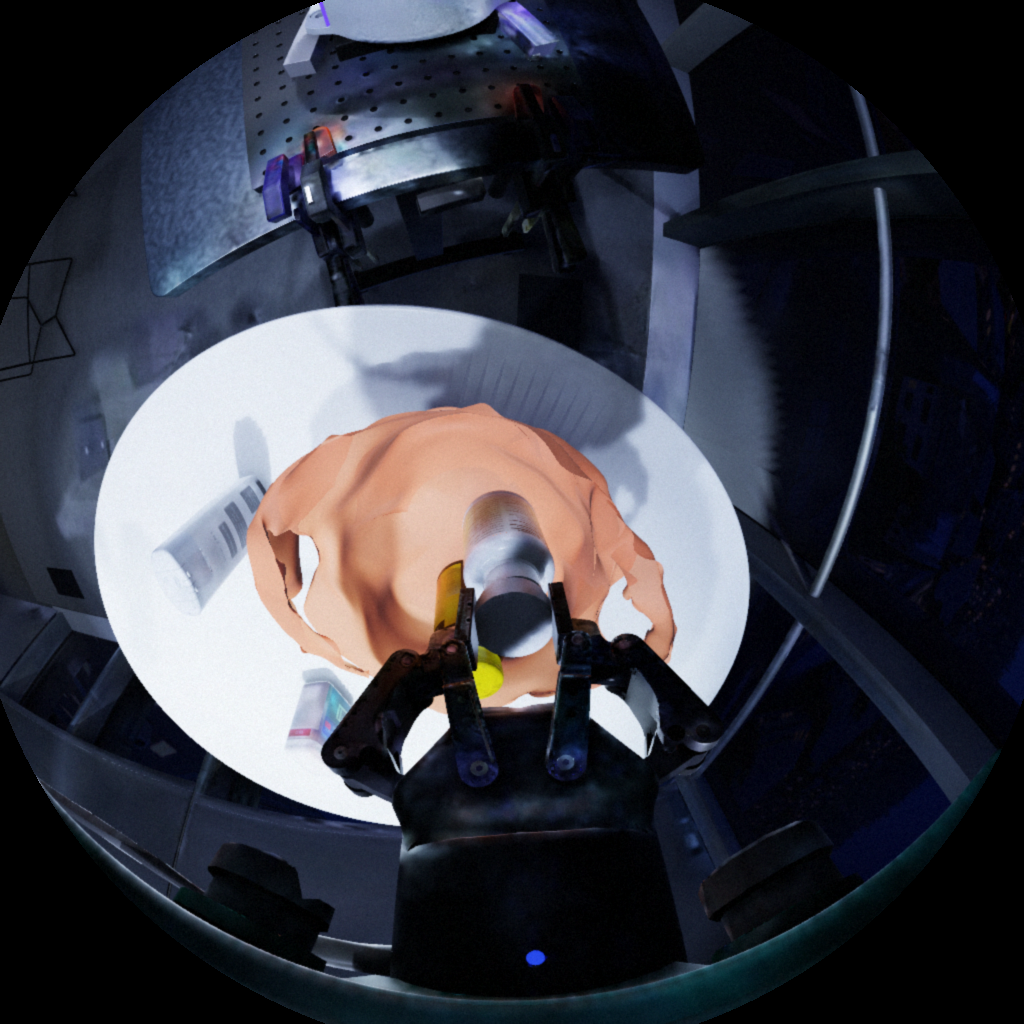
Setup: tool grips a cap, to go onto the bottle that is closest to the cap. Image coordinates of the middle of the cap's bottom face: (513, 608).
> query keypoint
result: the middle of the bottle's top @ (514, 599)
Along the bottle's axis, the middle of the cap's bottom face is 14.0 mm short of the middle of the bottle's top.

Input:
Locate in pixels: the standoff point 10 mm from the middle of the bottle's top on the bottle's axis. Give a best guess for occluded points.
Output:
(517, 611)
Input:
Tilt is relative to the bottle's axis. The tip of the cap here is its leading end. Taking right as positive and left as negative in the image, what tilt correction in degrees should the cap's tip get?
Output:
-4°
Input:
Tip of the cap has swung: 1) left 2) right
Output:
2
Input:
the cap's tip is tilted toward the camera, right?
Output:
no
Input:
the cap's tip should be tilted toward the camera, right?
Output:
yes
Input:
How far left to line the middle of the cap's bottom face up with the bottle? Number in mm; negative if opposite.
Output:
-2
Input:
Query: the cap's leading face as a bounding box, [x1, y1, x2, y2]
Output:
[477, 577, 548, 635]
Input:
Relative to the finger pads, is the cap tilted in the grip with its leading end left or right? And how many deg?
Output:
0 deg
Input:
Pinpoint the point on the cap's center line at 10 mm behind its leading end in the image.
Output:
(513, 619)
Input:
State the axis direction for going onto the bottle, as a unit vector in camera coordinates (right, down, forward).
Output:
[-0.12, -0.43, 0.89]
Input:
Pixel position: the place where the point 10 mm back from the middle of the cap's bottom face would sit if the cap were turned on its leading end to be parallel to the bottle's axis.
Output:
(515, 620)
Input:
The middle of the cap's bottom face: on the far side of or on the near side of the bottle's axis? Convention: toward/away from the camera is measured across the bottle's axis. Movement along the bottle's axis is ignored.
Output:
near side
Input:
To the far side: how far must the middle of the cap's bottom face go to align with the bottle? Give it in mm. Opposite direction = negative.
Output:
6
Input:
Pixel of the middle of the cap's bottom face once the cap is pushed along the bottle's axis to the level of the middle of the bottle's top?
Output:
(509, 591)
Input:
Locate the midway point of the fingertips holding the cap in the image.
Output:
(512, 599)
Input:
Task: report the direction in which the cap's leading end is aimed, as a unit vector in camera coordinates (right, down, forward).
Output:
[-0.03, -0.33, 0.95]
